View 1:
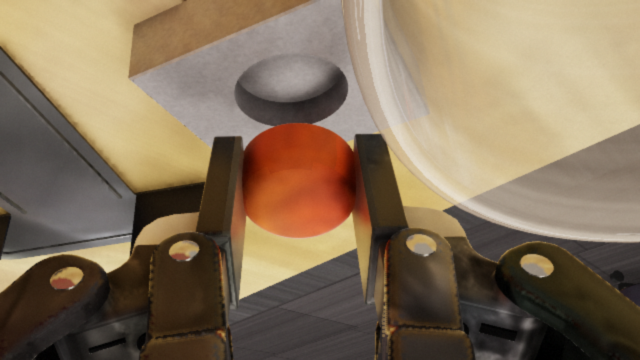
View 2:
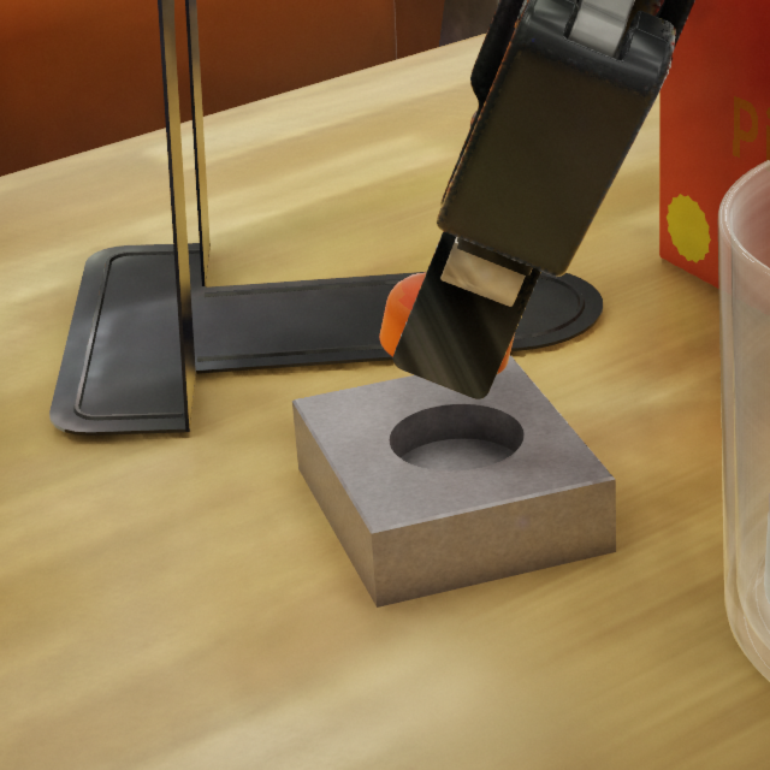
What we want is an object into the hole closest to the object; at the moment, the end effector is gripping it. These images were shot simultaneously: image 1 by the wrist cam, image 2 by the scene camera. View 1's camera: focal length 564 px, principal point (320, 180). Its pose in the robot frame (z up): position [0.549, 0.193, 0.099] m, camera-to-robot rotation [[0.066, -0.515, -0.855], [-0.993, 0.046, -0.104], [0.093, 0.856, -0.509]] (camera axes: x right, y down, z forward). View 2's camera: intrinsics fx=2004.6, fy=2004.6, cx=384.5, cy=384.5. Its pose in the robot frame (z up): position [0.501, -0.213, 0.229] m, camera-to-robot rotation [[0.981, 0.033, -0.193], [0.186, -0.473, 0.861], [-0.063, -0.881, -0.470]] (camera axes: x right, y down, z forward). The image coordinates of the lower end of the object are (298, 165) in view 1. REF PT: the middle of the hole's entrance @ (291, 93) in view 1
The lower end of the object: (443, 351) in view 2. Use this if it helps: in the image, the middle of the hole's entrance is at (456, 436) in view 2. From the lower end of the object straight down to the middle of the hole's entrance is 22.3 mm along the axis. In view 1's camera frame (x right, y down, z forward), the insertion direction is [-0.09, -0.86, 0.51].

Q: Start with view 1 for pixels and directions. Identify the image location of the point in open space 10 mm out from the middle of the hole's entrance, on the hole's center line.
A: (294, 122)

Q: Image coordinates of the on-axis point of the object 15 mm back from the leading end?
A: (297, 209)

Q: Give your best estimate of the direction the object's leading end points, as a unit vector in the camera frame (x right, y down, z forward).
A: [-0.01, -0.71, 0.70]

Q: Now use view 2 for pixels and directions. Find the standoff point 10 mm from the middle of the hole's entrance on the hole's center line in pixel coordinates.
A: (454, 398)

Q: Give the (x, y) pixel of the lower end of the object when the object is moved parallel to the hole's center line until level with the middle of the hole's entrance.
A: (447, 436)

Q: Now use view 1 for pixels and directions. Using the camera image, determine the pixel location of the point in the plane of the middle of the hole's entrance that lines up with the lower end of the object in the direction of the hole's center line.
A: (292, 98)

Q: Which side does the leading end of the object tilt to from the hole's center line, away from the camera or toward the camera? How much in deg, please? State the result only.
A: Away, 14 degrees

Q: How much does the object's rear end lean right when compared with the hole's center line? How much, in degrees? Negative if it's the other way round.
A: -4

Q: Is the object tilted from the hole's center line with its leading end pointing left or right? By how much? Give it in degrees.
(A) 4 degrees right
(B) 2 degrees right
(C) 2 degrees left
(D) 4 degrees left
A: A

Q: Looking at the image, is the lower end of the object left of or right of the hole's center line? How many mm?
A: Right, 0.2 mm

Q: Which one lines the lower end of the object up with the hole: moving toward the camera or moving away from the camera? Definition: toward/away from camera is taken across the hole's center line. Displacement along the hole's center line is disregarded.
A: Toward

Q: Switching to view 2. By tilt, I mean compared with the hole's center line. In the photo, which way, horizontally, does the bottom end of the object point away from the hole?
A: Left

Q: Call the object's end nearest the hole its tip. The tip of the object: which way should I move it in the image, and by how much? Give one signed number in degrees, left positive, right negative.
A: -14°
